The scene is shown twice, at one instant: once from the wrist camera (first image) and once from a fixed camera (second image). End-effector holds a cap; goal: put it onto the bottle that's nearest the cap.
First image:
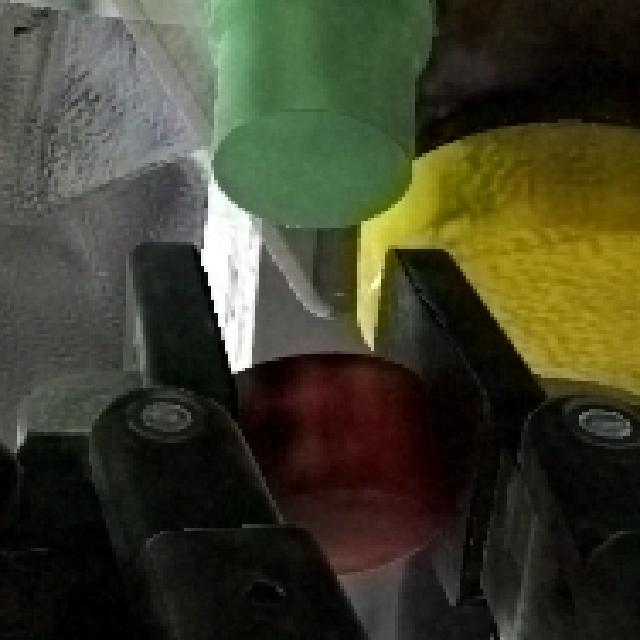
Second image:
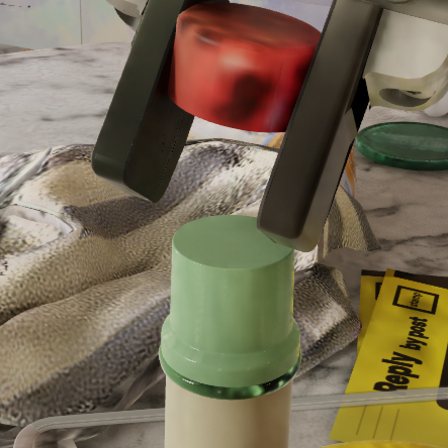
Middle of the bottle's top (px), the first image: (310, 173)
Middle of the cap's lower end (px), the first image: (307, 410)
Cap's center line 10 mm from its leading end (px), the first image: (320, 503)
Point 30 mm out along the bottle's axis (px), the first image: (295, 419)
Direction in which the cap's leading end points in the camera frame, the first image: [-0.03, -0.80, 0.60]
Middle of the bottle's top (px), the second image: (233, 239)
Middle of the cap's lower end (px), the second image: (240, 102)
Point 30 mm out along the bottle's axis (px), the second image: (238, 75)
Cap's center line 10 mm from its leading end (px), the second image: (252, 44)
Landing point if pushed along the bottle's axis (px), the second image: (235, 250)
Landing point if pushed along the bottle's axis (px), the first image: (319, 194)
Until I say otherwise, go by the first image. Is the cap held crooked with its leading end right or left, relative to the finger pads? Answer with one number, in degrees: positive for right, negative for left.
-1
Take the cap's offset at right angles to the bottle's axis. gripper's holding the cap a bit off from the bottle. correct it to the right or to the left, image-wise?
to the left
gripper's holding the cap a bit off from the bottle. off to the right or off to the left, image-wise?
to the right
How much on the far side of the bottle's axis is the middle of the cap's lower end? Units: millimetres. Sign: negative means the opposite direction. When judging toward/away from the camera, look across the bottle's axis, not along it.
+3.9
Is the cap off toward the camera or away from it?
away
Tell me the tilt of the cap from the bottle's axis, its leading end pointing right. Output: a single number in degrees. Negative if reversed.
-10
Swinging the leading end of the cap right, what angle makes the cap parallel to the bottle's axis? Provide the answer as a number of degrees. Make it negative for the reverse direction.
+10
